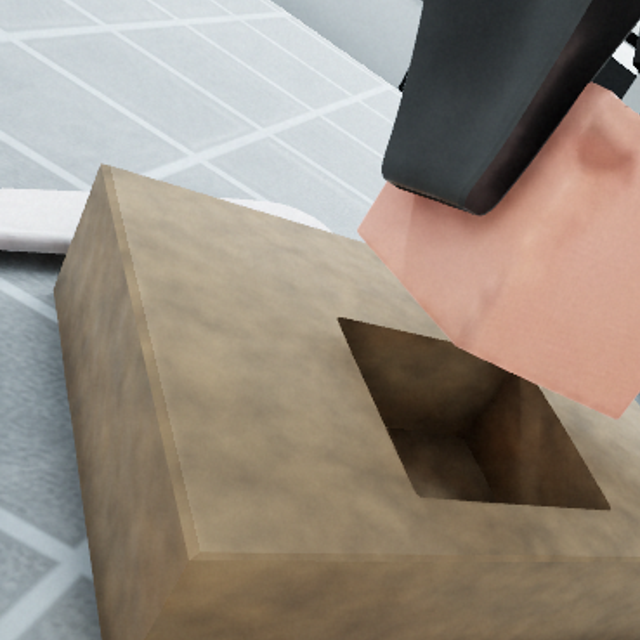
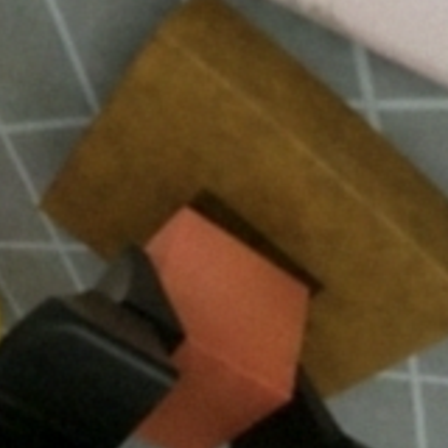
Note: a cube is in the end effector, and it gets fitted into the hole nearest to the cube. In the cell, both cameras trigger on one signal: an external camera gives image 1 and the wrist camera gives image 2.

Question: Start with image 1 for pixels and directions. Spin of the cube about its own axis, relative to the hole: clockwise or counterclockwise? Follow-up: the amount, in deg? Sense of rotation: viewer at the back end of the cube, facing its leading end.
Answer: Clockwise, 2°
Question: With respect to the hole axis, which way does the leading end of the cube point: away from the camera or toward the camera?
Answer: Toward
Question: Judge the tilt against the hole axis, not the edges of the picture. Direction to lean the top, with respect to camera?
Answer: Toward the camera.
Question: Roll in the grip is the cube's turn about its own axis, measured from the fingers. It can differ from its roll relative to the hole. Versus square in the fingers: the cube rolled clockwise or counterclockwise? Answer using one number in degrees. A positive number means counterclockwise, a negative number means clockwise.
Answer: -1
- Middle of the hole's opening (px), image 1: (478, 414)
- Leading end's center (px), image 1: (489, 329)
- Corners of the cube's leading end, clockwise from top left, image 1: (351, 229), (512, 316), (624, 426), (454, 347)
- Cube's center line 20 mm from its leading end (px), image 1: (566, 219)
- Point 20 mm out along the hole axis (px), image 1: (547, 317)
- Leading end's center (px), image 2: (204, 287)
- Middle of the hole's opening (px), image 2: (225, 272)
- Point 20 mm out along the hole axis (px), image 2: (194, 326)
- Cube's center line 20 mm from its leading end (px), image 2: (189, 349)
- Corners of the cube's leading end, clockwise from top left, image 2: (184, 203), (310, 288), (221, 358), (104, 288)
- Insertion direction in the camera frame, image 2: [0.42, -0.69, 0.59]
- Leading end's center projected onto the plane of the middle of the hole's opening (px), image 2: (224, 254)
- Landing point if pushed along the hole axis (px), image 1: (447, 390)
